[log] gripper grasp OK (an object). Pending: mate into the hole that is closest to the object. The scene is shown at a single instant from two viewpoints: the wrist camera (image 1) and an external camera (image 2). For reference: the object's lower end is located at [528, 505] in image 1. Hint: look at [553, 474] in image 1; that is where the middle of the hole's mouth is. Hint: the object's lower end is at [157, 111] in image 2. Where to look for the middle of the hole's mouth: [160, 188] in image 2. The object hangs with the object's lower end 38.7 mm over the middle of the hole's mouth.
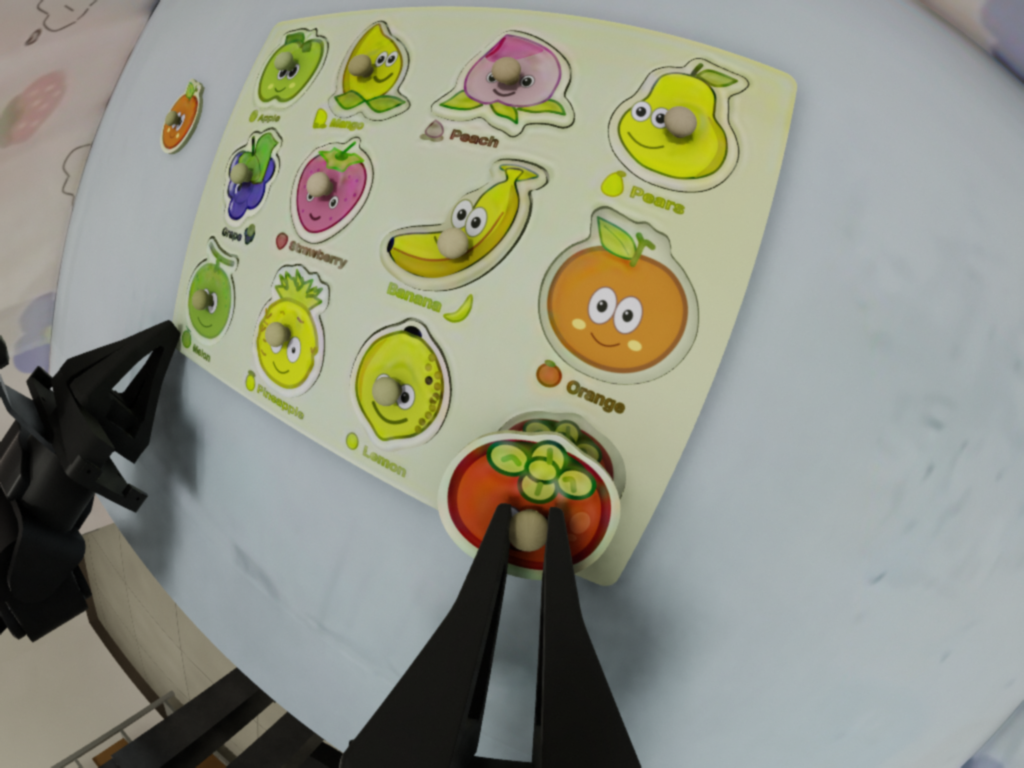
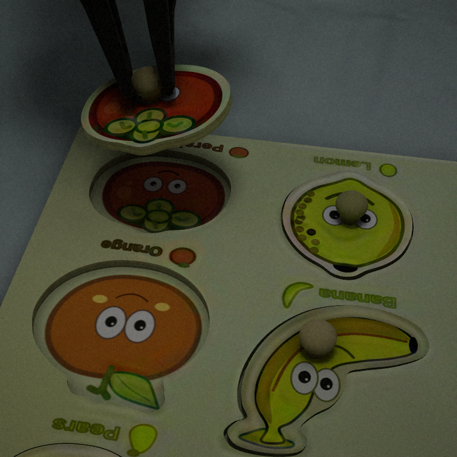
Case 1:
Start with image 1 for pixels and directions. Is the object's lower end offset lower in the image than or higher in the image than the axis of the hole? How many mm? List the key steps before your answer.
Leading end at [528, 505], hole at [553, 474]
Gap along the axis ≈ 38.7 mm
Pushed straight in, it lands at [553, 469]
Its miss has a component of 5.2 px toward the top of the picture
Scale that way ≈ 2.5 px/mm
Offset = 5.2 / 2.5 = 2.1 mm
=> higher, 2.1 mm
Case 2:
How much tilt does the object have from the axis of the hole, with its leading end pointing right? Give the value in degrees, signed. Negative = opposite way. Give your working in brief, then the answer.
Leading end at [528, 505]
10 mm back along its center line: [526, 519]
If it were straight, that would be at [519, 517]
The difference has a component of 6.3 px right
At about 3.52 px/mm, that's 6.3 / 3.52 = 1.8 mm
Its back end leans asin(1.8 / 10) = 10° that way, so its leading end points left
=> -10
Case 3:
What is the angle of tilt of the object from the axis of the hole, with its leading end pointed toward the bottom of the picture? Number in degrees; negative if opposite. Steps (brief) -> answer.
Leading end at [528, 505]
10 mm back along its center line: [526, 519]
If it were straight, that would be at [519, 517]
The difference has a component of 1.4 px toward the bottom of the picture
At about 3.28 px/mm, that's 1.4 / 3.28 = 0.4 mm
Its back end leans asin(0.4 / 10) = 2° that way, so its leading end points toward the top of the picture
=> -2
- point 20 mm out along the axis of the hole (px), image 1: [542, 491]
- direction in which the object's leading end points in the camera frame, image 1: [0.10, -0.14, 0.99]
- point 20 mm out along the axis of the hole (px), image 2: [158, 148]
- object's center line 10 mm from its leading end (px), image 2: [151, 88]
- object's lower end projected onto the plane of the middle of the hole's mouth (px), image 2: [161, 191]
